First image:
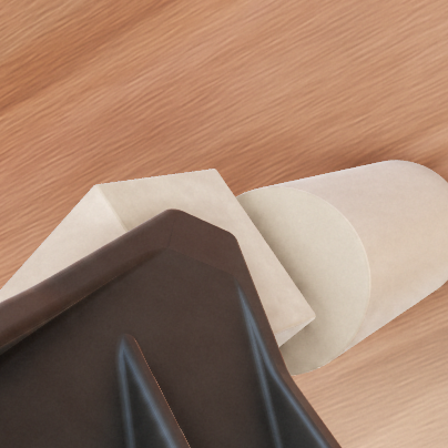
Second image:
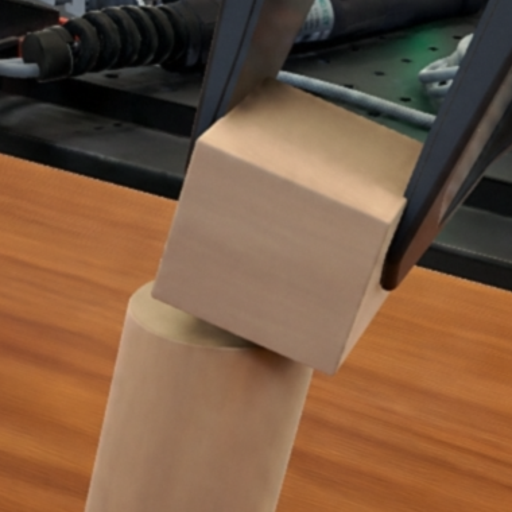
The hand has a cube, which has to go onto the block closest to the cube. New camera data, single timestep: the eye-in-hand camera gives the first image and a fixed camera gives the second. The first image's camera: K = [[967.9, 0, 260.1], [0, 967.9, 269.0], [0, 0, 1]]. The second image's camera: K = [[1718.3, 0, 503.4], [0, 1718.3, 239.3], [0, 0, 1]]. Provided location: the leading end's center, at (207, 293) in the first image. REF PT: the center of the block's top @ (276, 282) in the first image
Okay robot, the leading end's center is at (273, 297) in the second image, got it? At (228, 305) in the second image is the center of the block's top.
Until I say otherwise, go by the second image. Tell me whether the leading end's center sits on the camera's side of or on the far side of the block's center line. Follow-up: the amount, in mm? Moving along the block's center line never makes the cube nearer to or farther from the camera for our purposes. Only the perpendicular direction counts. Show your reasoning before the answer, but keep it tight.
The second image: leading end at (273, 297), block at (228, 305)
The first image: leading end at (207, 293), block at (276, 282)
Let g be the gap along the axis, d the offset away from the second image's camera, and s the offset to the right in the second image
s ≈ 6.9 mm
In the second image it looks 1.6 mm out along the axis: 0.92 g + 0.4 d - 0.01 s = 1.6
In the first image it looks -2.0 mm across the axis (down is positive): 0.8 d + 0.6 s = -2.0
Solving: g = 5.2 mm, d = -7.7 mm
So: Camera's side, 7.7 mm
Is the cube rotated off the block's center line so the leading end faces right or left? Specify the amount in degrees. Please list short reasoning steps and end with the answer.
Leading end at (273, 297)
20 mm back along its center line: (309, 189)
If it were straight, that would be at (281, 176)
The difference has a component of 29.0 px right
At about 6.67 px/mm, that's 29.0 / 6.67 = 4.3 mm
Its rear end leans asin(4.3 / 20) = 12° that way, so its leading end points left
So: Left, 12°
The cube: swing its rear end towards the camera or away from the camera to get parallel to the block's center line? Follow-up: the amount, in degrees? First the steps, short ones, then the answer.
If it were straight, the cube would be seen about 67° from end-on
It's seen about 58° from end-on
Its rear end leans 67 - 58 = 9° towards the camera, so its leading end points away from the camera
So: Away, 9°
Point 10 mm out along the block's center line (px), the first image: (257, 288)
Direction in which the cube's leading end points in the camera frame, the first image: [0.53, -0.17, 0.83]
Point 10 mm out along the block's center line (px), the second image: (231, 247)
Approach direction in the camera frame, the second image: [-0.10, 0.93, 0.36]
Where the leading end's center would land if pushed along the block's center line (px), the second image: (271, 327)
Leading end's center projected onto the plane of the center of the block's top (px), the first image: (218, 289)
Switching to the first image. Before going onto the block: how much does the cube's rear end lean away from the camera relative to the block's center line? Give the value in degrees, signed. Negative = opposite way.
+16
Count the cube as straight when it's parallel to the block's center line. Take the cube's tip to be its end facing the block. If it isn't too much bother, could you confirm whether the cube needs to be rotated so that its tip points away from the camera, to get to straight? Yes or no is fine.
Yes
